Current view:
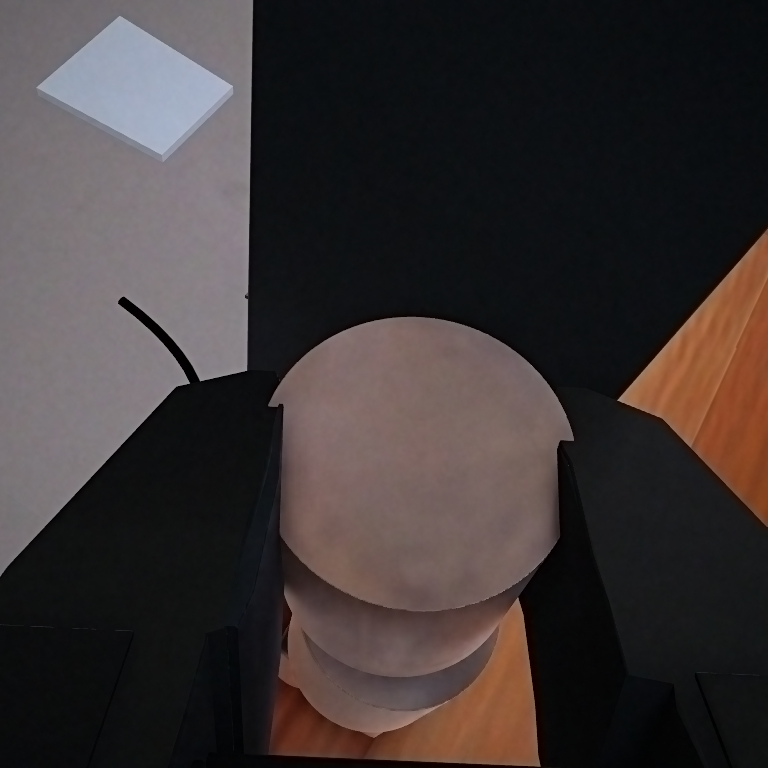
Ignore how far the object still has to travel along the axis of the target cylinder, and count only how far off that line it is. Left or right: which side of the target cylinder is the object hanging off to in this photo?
left
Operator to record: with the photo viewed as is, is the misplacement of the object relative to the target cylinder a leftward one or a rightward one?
Leftward
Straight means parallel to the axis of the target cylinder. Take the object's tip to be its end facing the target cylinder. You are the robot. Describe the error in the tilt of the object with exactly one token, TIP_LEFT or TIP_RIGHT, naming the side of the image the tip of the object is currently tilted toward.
TIP_RIGHT
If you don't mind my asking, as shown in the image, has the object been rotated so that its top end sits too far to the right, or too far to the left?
Its top end sits 6° too far to the left.
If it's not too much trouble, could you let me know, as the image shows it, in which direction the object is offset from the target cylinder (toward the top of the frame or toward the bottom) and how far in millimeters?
Toward the top of the frame, 0.9 mm
